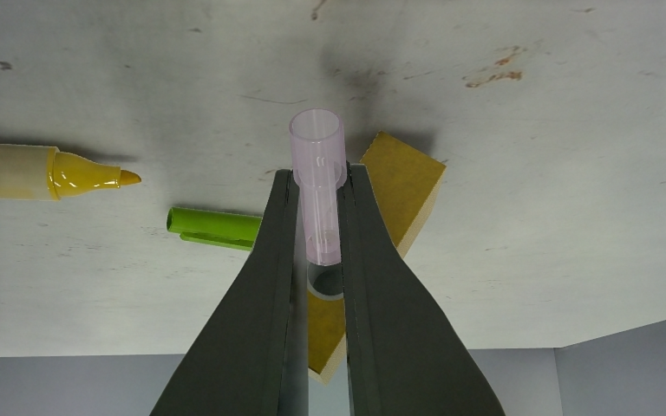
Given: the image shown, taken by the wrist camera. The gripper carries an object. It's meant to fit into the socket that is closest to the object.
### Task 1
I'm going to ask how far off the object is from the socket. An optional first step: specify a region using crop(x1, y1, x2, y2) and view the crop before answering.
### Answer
crop(170, 90, 470, 390)
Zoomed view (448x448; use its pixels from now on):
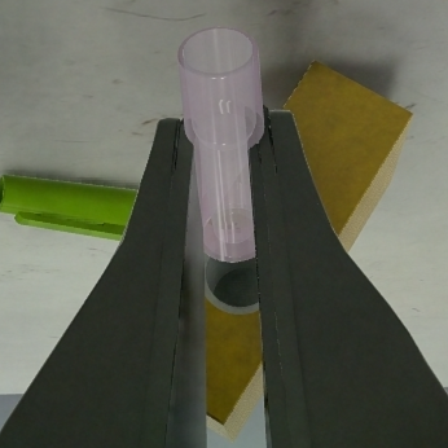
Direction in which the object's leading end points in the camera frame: [0.05, 0.69, 0.72]
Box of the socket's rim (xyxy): [205, 239, 274, 307]
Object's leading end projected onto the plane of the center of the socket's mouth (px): (239, 272)
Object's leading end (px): (234, 233)
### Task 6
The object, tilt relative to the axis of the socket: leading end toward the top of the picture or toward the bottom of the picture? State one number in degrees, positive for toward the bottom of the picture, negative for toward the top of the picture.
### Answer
25
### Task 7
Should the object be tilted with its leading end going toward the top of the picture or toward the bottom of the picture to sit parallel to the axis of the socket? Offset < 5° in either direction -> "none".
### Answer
Up
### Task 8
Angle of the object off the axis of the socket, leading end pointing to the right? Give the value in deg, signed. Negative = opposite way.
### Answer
1
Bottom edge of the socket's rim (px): (240, 307)
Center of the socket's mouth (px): (240, 272)
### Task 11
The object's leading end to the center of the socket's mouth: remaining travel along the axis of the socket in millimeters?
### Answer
Hard to tell from nearly end-on: probably 25 to 46 mm. A side view would settle it.
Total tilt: 25°
